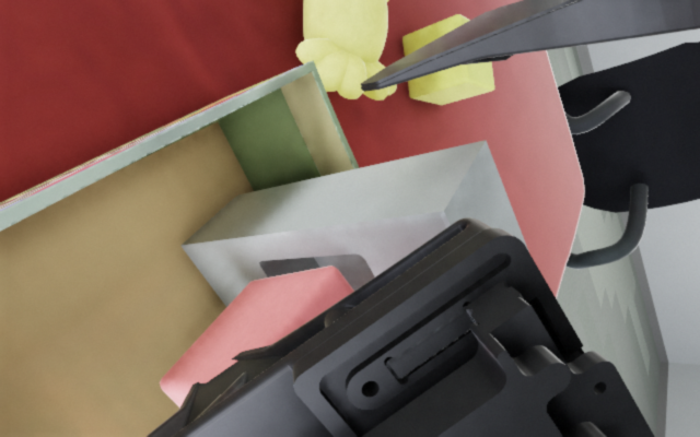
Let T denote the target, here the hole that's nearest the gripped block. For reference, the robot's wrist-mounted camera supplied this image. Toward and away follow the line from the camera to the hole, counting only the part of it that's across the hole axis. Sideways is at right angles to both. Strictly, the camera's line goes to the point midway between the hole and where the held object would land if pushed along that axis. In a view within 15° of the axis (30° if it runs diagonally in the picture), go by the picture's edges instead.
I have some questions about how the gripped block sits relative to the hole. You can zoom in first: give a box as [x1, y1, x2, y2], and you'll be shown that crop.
[220, 117, 540, 437]
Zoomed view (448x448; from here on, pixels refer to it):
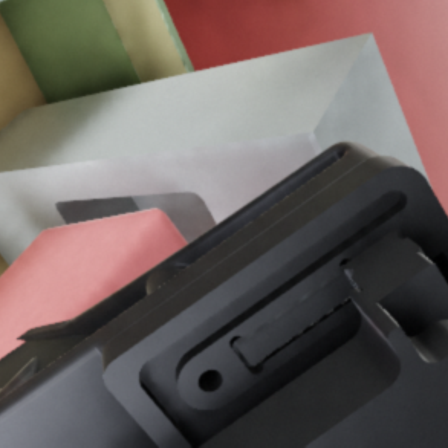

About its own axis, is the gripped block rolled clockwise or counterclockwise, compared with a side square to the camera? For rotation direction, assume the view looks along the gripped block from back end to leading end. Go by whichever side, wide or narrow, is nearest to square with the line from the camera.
Clockwise

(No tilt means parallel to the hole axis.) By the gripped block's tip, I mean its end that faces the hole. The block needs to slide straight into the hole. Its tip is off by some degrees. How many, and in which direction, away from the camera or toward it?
2 degrees, toward the camera.

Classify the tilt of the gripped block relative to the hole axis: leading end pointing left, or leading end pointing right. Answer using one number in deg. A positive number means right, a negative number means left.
1

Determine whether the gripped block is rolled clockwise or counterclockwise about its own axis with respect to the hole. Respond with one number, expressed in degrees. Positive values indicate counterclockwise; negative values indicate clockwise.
8
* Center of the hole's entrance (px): (165, 273)
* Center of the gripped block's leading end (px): (155, 288)
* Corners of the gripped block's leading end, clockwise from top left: (45, 226), (162, 204), (278, 358), (149, 351)
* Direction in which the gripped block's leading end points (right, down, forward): [0.50, -0.60, 0.62]
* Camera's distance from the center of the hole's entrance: 22.1 cm
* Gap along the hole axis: 7.4 mm
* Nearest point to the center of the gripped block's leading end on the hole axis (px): (154, 289)
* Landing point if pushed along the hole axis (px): (166, 271)
